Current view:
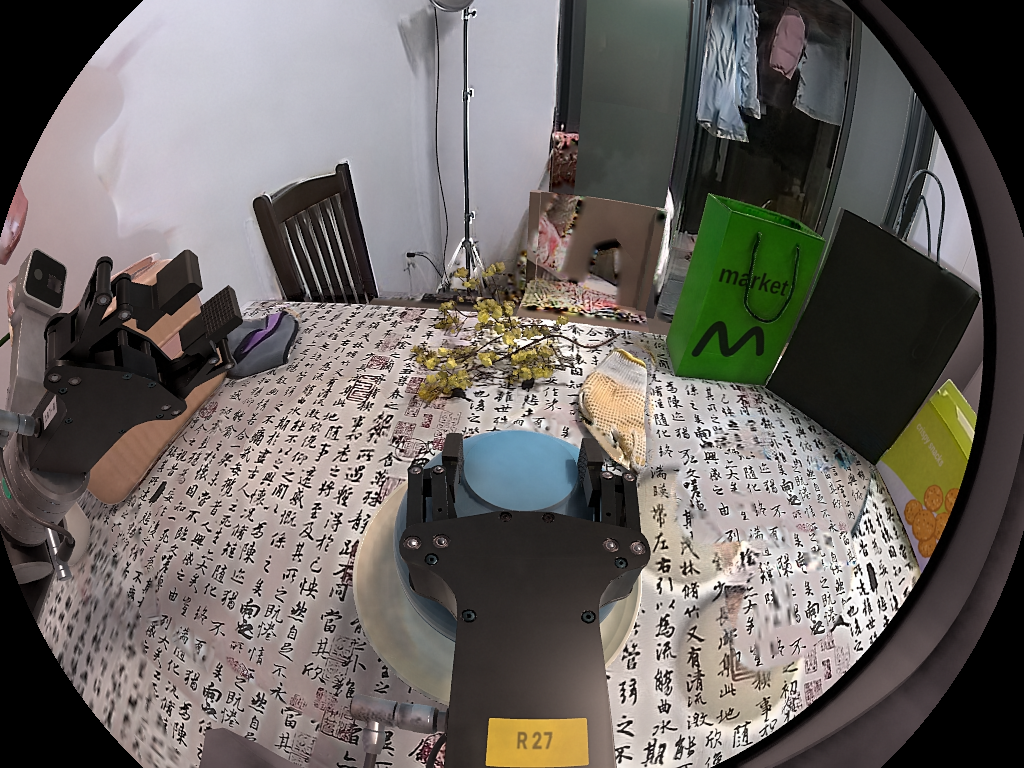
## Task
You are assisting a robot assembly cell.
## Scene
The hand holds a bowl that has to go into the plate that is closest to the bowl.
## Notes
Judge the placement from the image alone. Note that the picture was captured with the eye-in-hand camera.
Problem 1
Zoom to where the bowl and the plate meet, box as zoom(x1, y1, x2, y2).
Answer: zoom(260, 288, 740, 768)
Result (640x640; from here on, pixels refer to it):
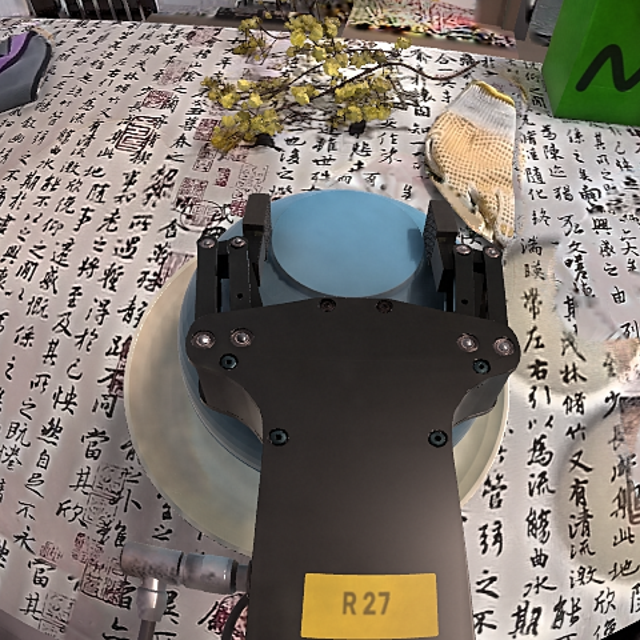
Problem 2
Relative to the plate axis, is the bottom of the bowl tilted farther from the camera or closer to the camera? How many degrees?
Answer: 10° closer
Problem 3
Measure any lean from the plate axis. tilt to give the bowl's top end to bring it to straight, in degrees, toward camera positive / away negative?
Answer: +10°
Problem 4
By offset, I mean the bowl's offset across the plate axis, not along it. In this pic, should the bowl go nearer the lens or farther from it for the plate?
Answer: Nearer
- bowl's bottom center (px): (337, 344)
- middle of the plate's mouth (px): (315, 371)
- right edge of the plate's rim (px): (501, 366)
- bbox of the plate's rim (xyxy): [130, 221, 503, 561]
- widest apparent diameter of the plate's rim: 374 px
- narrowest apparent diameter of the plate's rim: 338 px
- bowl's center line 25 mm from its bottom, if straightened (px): (339, 323)
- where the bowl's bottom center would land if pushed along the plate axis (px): (336, 357)
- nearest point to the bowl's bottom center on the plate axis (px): (314, 360)
